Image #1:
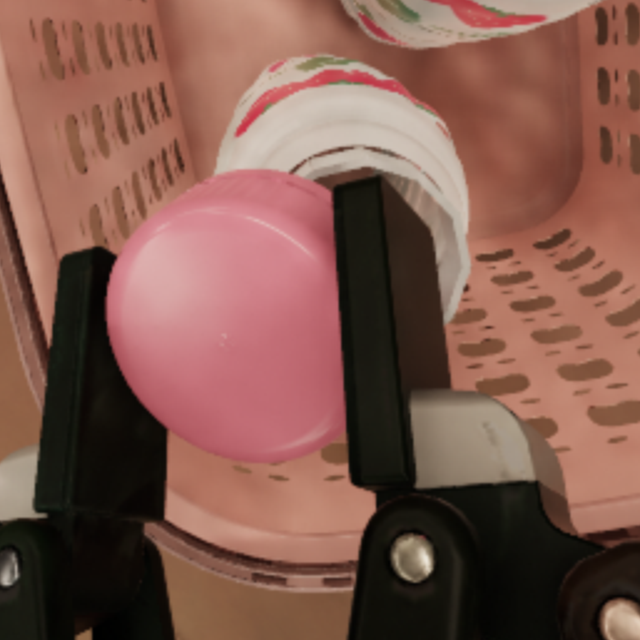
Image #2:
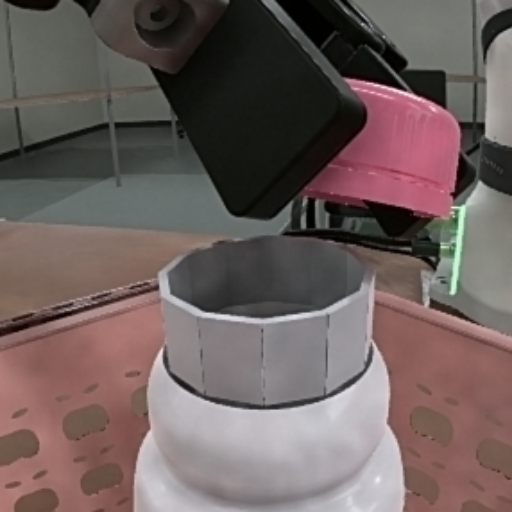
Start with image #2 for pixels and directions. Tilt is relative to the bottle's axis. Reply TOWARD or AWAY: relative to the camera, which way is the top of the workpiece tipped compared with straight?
AWAY

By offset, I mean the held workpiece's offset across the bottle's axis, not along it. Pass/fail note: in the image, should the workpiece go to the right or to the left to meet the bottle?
To the left

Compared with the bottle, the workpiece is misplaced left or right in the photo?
Right

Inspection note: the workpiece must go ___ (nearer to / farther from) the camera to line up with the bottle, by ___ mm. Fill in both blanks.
Nearer to, 11 mm

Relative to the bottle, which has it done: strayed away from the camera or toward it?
away

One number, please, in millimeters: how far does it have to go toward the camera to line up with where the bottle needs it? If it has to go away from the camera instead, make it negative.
+11 mm

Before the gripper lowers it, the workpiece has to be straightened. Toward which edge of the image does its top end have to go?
Left
